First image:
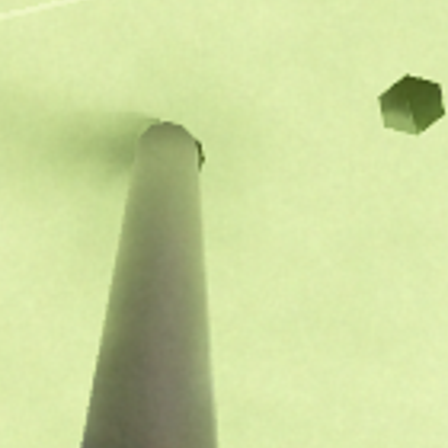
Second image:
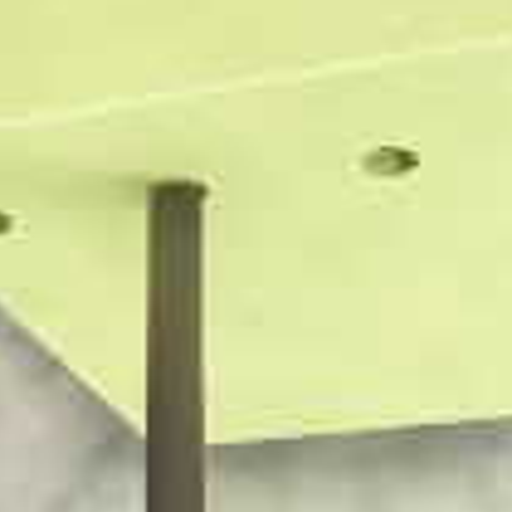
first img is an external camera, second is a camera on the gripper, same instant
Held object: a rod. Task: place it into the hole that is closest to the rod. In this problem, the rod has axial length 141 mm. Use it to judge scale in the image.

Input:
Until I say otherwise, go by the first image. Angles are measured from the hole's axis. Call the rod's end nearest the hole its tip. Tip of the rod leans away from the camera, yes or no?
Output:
Yes
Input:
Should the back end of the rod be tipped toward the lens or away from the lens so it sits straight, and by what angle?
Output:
Away from the lens, 18.2°
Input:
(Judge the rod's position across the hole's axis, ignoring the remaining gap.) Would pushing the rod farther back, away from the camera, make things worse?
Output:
No
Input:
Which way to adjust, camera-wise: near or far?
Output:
Far.
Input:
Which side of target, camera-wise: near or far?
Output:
Near.
